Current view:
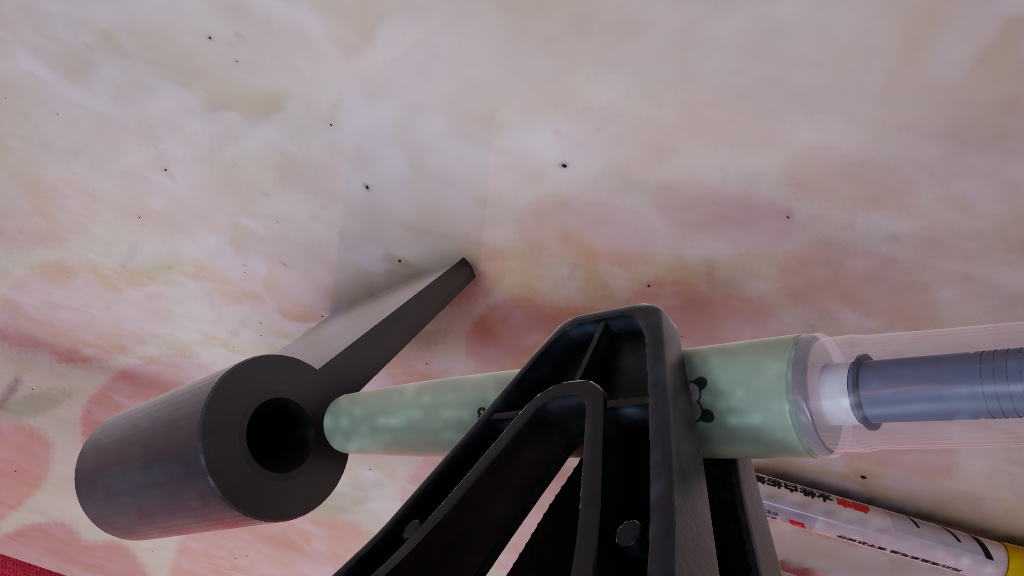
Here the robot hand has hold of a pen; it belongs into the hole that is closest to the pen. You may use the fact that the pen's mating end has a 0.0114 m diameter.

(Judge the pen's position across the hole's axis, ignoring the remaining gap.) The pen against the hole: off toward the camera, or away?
away

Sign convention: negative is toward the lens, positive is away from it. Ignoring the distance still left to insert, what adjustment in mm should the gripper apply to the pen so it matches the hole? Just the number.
-9.5

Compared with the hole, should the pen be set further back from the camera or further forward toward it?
Further forward

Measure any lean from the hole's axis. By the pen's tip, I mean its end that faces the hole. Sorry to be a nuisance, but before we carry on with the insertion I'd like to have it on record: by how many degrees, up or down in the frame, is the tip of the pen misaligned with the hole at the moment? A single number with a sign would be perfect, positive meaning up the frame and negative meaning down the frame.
+6°

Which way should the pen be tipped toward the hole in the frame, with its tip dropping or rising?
dropping

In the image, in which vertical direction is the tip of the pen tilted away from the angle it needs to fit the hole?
Up

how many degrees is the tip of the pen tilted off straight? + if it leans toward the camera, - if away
-3°
